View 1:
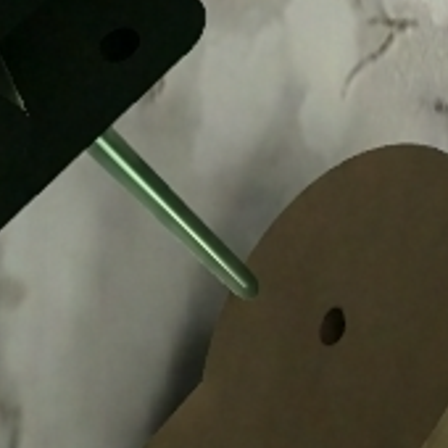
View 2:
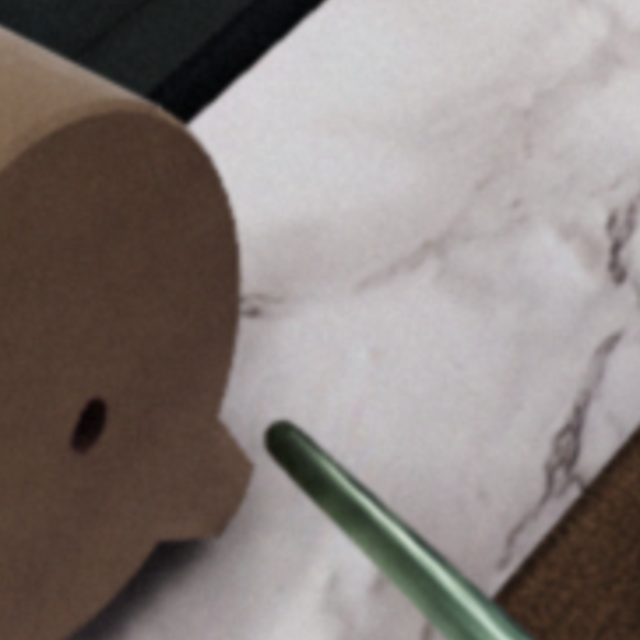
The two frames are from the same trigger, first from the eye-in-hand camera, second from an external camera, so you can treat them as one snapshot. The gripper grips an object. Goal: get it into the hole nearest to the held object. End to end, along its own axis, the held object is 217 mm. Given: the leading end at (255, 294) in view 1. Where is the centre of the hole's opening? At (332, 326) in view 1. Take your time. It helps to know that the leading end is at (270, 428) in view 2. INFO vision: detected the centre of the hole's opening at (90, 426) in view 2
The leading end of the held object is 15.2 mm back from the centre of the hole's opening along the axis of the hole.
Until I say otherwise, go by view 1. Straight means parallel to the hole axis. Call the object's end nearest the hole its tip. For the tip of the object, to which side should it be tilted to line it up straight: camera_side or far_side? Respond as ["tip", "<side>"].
["tip", "far_side"]
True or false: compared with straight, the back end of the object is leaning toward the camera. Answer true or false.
false
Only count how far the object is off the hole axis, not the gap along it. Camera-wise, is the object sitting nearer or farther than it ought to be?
nearer
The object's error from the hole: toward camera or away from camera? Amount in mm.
Toward camera, 7.2 mm.
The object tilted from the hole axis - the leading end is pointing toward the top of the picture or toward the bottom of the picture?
Down
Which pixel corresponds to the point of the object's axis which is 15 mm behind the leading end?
(153, 198)
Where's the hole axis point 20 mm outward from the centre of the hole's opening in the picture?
(194, 248)
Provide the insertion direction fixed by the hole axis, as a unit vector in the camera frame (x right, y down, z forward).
[0.78, 0.50, 0.36]
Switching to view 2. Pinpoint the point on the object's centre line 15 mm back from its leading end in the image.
(407, 560)
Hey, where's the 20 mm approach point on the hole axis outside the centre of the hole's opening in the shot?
(296, 540)
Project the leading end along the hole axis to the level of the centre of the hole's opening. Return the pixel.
(104, 338)
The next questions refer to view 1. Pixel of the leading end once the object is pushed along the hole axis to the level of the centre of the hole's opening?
(362, 355)
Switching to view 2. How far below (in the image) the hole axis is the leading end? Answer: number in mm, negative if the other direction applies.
-6.6
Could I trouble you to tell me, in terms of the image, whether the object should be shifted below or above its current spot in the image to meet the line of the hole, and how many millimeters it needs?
Below, 6.6 mm
